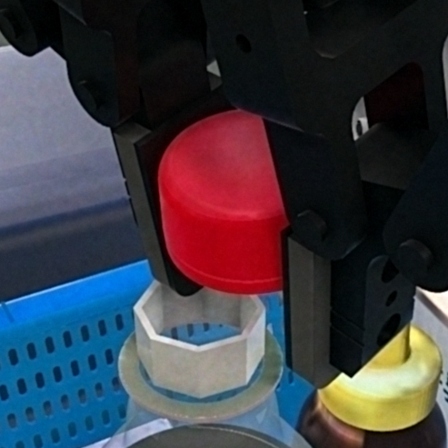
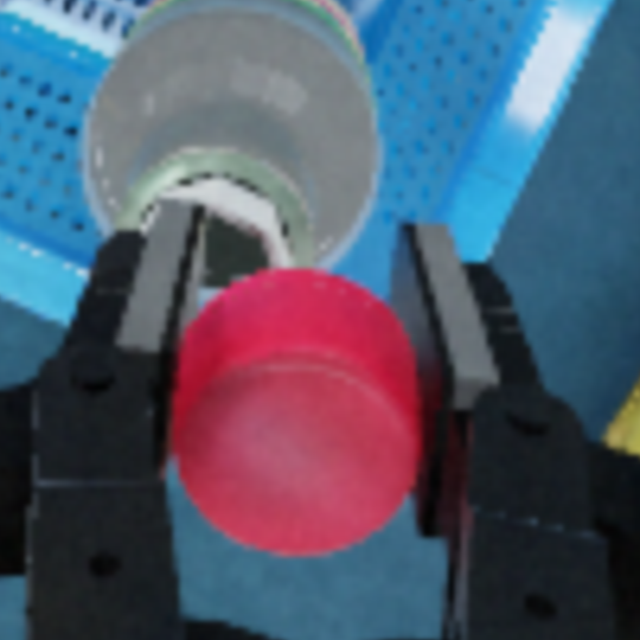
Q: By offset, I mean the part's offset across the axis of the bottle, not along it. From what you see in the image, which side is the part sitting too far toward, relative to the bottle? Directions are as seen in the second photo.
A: The right
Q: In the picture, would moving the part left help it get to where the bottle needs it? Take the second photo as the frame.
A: Yes
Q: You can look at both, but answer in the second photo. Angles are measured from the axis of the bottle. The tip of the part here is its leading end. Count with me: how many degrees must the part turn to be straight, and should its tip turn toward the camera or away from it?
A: 8.8 degrees, away from the camera.
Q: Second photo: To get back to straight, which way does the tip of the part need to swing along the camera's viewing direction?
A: Away from the camera
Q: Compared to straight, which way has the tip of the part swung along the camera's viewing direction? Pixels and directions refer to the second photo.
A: Toward the camera
